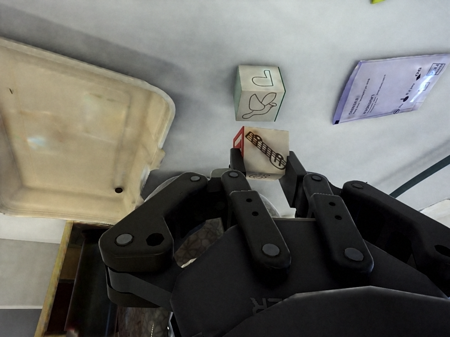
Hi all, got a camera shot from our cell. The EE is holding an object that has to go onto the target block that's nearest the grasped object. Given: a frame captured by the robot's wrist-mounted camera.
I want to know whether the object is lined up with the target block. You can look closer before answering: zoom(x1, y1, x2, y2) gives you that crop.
zoom(160, 60, 320, 220)
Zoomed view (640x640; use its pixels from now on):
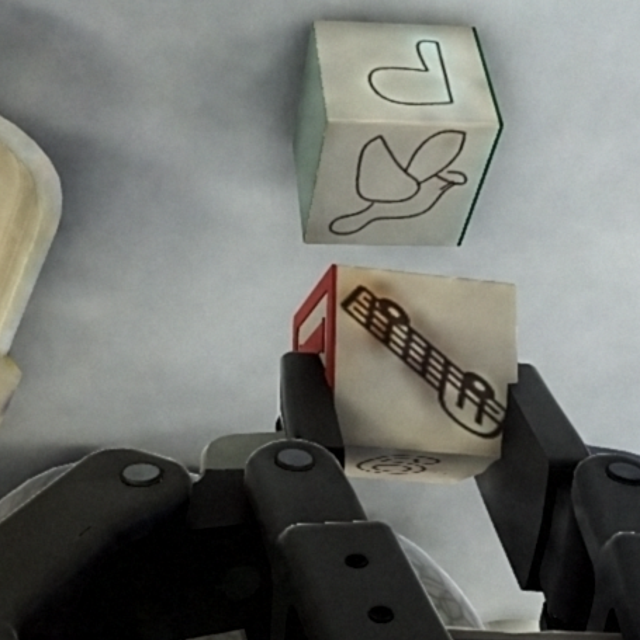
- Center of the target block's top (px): (398, 188)
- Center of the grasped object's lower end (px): (398, 300)
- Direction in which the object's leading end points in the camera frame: [0.05, -0.98, 0.20]
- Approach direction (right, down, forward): [-0.07, -0.82, 0.57]
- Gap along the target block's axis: 0.0245 m
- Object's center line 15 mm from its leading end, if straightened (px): (411, 368)
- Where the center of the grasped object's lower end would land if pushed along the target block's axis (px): (378, 202)
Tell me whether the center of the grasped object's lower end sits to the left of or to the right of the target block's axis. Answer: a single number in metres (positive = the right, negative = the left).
-0.0040
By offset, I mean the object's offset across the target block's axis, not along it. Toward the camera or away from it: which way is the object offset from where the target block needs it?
Away
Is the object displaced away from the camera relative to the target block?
Yes
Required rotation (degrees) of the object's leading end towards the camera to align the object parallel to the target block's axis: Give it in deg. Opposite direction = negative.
-21
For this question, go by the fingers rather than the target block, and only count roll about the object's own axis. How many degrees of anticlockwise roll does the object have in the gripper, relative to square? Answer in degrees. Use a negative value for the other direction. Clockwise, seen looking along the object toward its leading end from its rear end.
-7
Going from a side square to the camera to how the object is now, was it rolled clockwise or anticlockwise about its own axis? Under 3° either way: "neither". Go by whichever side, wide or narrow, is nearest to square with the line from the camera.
Clockwise
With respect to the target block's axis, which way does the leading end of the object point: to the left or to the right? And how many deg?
12° right
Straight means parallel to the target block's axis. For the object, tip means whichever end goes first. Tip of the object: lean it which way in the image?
Left
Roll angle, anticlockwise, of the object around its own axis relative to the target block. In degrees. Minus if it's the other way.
-4
